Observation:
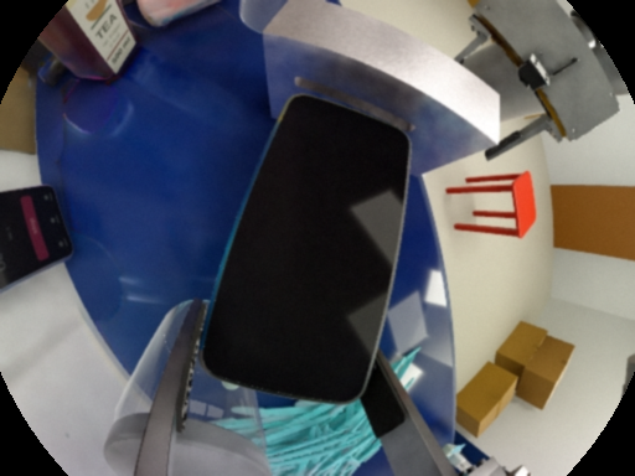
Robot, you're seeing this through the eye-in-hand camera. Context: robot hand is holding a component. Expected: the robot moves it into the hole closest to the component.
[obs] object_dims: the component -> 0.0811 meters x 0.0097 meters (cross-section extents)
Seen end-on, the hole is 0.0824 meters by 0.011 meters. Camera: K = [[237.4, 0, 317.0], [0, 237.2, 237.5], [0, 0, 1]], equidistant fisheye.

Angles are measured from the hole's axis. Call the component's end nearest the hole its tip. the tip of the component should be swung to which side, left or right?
right
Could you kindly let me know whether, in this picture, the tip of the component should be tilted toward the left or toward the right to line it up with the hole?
The tip should be tilted toward the right.
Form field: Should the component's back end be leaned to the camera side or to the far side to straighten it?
The back end should be leaned 13.7° to the far side.
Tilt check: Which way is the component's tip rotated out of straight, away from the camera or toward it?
The tip is rotated 13.7° away from the camera.
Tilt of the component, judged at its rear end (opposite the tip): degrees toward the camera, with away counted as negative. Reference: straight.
13.7°
